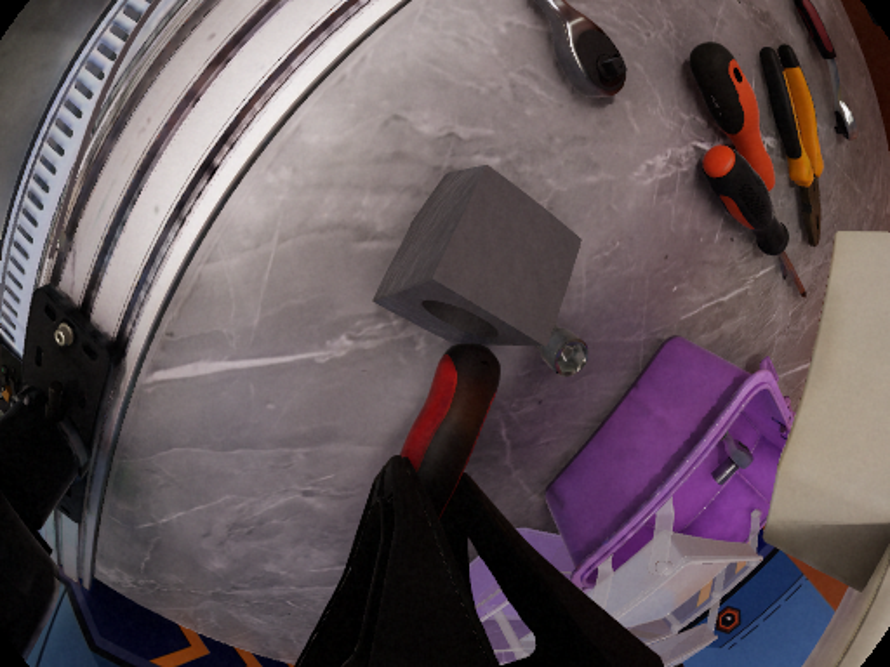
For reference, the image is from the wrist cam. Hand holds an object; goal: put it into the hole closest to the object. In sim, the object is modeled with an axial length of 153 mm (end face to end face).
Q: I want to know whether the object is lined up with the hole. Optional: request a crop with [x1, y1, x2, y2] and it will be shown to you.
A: [320, 230, 580, 490]
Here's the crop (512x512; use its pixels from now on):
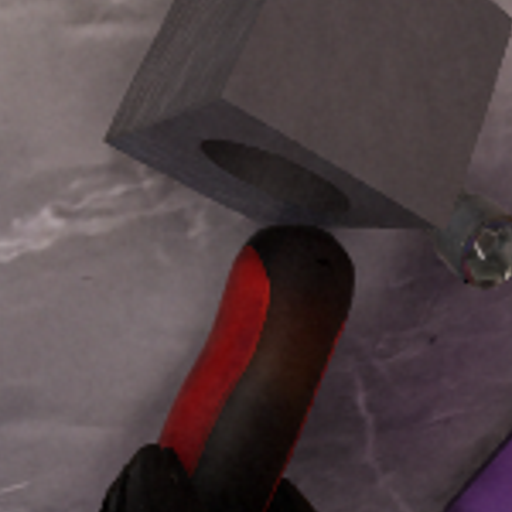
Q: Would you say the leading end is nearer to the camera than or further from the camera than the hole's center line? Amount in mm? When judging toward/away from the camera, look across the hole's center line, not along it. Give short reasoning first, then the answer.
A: Leading end at (313, 232), hole at (275, 178)
Gap along the axis ≈ 4.0 mm
Pushed straight in, it lands at (322, 209)
Its miss has a component of 10.7 px further from the camera
Scale that way ≈ 1.49 px/mm
Offset = 10.7 / 1.49 = 7.2 mm
Answer: further, 7.2 mm
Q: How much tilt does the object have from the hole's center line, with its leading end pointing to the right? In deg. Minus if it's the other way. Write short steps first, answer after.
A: Leading end at (313, 232)
30 mm back along its center line: (241, 407)
If it were straight, that would be at (240, 406)
The difference has a component of 1.5 px to the right
At about 6.44 px/mm, that's 1.5 / 6.44 = 0.2 mm
Its back end leans asin(0.2 / 30) = 0° that way
Answer: 0
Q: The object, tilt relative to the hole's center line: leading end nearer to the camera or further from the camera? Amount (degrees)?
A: further, 3 degrees
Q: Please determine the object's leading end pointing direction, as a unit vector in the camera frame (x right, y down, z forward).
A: [0.38, -0.89, 0.25]
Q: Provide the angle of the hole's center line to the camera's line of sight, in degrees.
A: 76 degrees
